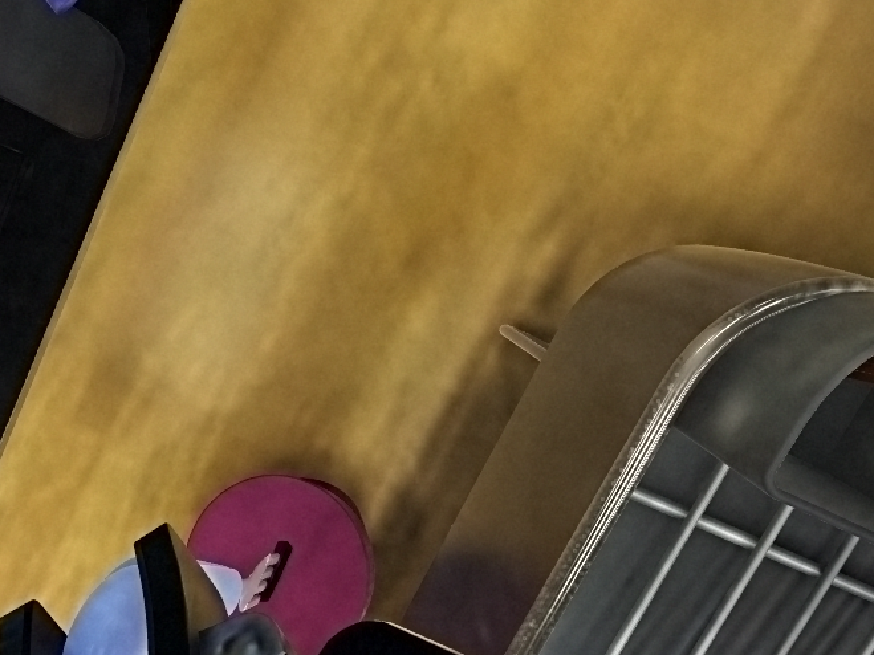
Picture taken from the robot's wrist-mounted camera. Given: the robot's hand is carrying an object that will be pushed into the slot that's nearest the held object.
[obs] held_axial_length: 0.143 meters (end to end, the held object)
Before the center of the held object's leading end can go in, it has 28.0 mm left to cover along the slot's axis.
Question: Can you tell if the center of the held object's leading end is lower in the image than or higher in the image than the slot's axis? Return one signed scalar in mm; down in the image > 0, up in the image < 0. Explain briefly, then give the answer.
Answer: Leading end at (267, 578), slot at (273, 570)
Gap along the axis ≈ 28.0 mm
Pushed straight in, it lands at (281, 574)
Its miss has a component of 3.3 px down in the image
Scale that way ≈ 2.91 px/mm
Offset = 3.3 / 2.91 = 1.1 mm
So: +1.1

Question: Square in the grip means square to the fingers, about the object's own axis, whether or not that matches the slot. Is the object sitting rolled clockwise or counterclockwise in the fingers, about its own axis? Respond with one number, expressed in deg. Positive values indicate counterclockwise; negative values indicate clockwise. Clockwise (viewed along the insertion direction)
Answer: +33

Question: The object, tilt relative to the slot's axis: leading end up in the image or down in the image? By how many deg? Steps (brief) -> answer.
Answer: Leading end at (267, 578)
50 mm back along its center line: (230, 592)
If it were straight, that would be at (231, 588)
The difference has a component of 3.5 px down in the image
At about 3.99 px/mm, that's 3.5 / 3.99 = 0.9 mm
Its tail end leans asin(0.9 / 50) = 1° that way, so its leading end points up in the image
So: 1° up

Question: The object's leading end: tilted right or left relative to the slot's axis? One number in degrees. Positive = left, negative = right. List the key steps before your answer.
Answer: Leading end at (267, 578)
50 mm back along its center line: (230, 592)
If it were straight, that would be at (231, 588)
The difference has a component of 1.0 px left
At about 3.63 px/mm, that's 1.0 / 3.63 = 0.3 mm
Its tail end leans asin(0.3 / 50) = 0° that way
So: 0

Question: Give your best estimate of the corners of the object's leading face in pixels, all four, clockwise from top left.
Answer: (276, 552), (280, 554), (257, 604), (253, 602)

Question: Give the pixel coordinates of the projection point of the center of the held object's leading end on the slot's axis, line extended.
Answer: (258, 574)
